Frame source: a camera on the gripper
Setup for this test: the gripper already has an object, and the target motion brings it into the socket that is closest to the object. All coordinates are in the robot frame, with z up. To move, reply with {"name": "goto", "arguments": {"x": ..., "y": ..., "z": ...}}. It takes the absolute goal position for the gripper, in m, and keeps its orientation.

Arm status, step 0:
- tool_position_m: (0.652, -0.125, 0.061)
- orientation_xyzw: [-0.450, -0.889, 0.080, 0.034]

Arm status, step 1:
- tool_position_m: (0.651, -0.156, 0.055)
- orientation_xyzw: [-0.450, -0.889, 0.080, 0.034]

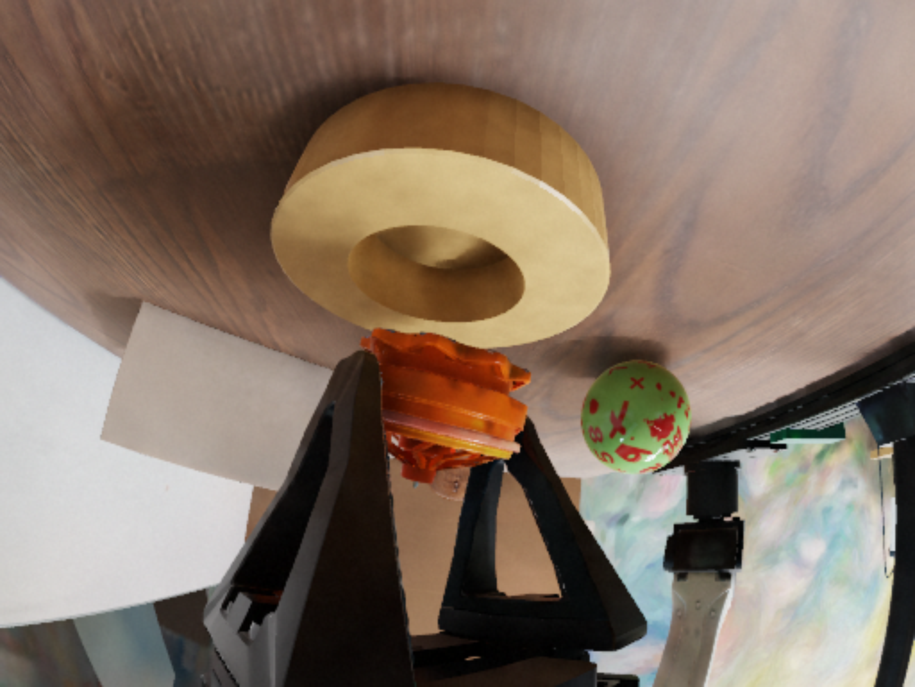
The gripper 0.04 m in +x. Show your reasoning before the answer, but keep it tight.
Now at (0.651, -0.156, 0.055)
Move by (0.040, 0.000, 0.000)
x: 0.651 + 0.040 = 0.691
y: -0.156 + 0.000 = -0.156
z: 0.055 + 0.000 = 0.055
=> {"name": "goto", "arguments": {"x": 0.691, "y": -0.156, "z": 0.055}}

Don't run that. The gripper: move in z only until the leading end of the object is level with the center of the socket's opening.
{"name": "goto", "arguments": {"x": 0.651, "y": -0.156, "z": 0.033}}

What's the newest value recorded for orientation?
[-0.450, -0.889, 0.080, 0.034]

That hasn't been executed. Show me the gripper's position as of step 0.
(0.652, -0.125, 0.061)
